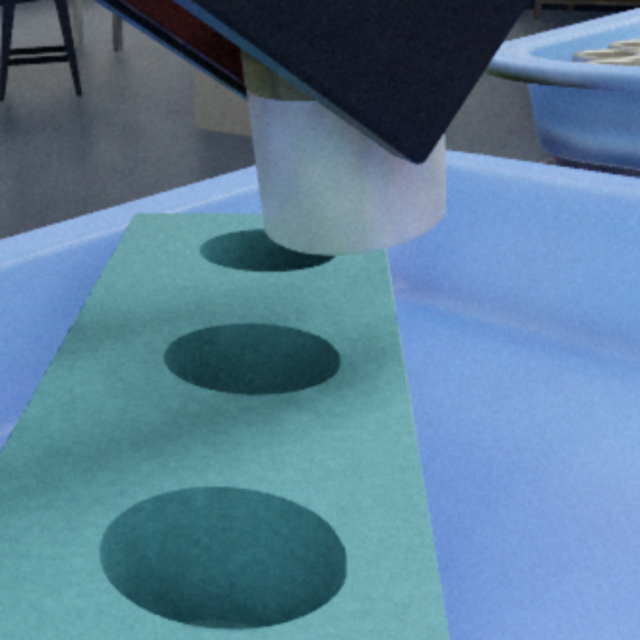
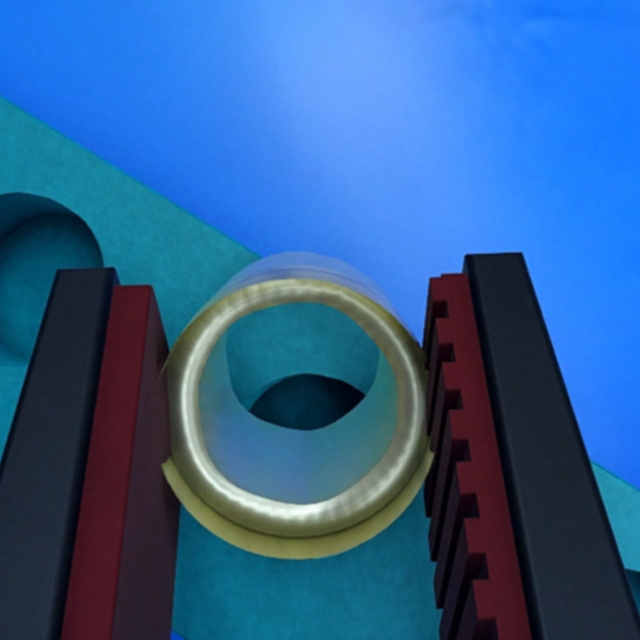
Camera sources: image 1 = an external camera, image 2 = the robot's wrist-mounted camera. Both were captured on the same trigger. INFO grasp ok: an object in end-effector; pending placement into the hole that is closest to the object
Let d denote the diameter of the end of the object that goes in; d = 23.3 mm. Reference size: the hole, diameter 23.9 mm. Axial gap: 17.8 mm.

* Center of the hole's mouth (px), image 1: (251, 356)
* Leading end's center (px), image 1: (353, 215)
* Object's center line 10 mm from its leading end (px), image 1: (347, 144)
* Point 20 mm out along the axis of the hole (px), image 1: (255, 214)
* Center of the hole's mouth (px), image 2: (309, 465)
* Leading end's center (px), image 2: (301, 353)
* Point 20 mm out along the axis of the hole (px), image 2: (298, 485)
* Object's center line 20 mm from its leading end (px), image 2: (298, 392)
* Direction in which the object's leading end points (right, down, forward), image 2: [-0.01, -0.09, 1.00]
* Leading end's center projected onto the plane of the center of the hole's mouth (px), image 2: (311, 354)
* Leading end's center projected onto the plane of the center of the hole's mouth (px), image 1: (344, 338)
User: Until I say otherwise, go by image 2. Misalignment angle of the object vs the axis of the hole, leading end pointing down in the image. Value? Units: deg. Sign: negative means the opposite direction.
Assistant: -11
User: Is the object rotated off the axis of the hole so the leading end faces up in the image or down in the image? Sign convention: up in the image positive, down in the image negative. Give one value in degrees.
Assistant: +11
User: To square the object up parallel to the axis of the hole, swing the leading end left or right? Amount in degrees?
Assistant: Right, 3 deg
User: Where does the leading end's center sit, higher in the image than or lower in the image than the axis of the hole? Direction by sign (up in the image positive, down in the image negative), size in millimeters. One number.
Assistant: +14
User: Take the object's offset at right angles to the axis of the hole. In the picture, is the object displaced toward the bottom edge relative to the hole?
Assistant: No
